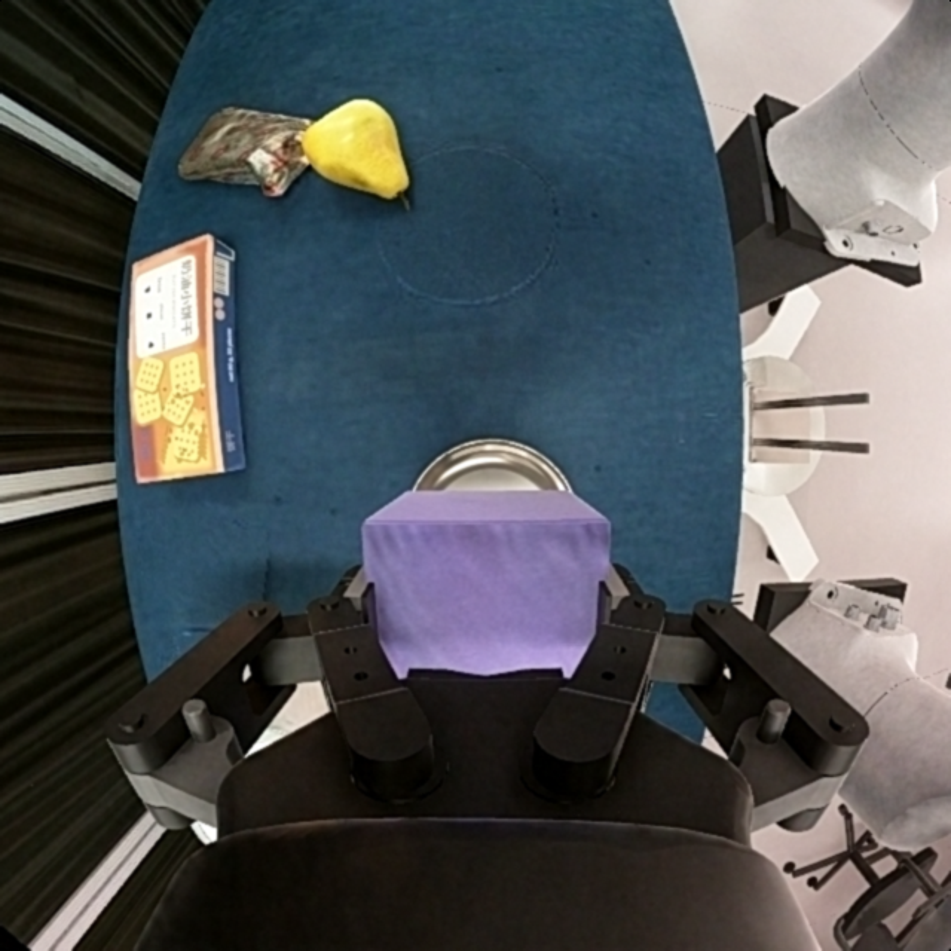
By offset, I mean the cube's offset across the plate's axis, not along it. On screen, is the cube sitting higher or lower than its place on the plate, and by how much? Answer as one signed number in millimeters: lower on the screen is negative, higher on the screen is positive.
+14.3 mm

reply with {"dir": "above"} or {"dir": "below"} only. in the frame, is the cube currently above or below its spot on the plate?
{"dir": "above"}

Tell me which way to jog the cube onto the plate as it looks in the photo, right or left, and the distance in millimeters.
Right, 2.1 millimeters

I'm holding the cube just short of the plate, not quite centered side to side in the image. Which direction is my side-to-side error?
Leftward.
